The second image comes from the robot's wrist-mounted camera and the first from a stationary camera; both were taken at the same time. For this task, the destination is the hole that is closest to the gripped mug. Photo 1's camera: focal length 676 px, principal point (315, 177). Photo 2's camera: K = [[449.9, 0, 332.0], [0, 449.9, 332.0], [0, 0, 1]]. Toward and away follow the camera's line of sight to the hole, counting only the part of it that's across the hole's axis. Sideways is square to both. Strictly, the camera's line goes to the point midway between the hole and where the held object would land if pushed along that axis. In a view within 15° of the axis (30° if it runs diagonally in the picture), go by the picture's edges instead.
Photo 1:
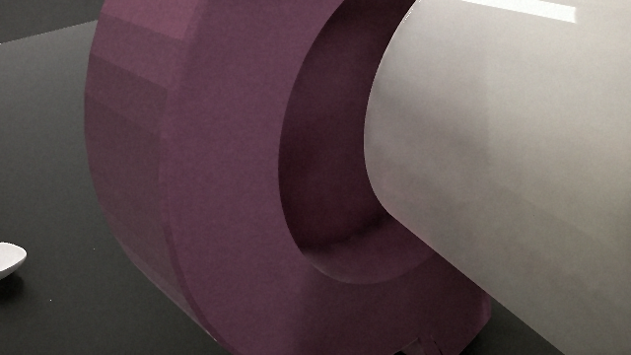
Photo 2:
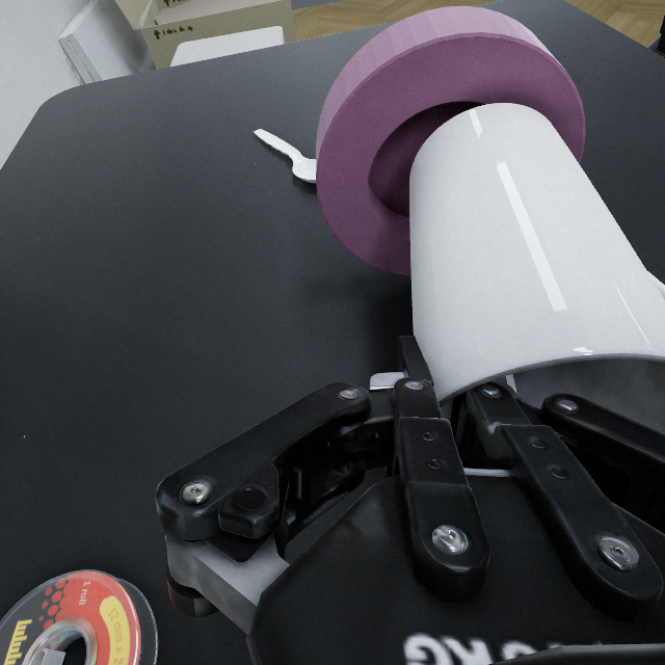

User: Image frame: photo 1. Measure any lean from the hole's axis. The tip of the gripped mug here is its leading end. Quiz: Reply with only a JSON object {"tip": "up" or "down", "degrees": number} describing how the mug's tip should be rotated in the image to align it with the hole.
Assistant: {"tip": "down", "degrees": 6}

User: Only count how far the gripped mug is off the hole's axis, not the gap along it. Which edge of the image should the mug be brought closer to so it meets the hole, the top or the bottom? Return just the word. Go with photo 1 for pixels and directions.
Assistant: bottom

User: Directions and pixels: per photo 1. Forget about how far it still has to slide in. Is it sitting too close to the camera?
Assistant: No
